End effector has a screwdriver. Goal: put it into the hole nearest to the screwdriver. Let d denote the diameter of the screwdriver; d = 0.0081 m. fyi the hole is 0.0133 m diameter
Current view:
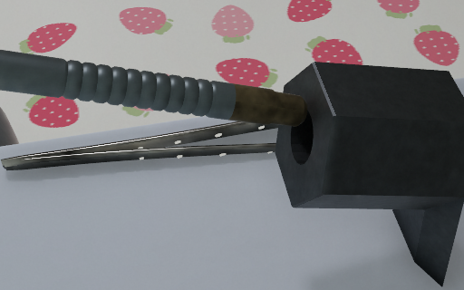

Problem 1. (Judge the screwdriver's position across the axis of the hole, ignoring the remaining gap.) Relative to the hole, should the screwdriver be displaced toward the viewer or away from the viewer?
Away from the viewer

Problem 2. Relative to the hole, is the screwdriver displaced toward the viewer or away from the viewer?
Toward the viewer

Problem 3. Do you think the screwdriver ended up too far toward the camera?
Yes

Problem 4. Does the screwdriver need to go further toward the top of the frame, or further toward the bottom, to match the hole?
Further toward the bottom

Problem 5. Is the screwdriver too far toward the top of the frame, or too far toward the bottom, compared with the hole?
Too far toward the top

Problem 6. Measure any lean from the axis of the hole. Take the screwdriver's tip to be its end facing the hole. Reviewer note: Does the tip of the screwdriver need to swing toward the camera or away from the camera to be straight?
The tip needs to swing 2° toward the camera.

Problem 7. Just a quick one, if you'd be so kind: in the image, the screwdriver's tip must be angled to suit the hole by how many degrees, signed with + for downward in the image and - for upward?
-5°

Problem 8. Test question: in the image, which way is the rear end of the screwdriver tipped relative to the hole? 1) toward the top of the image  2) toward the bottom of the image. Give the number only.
1
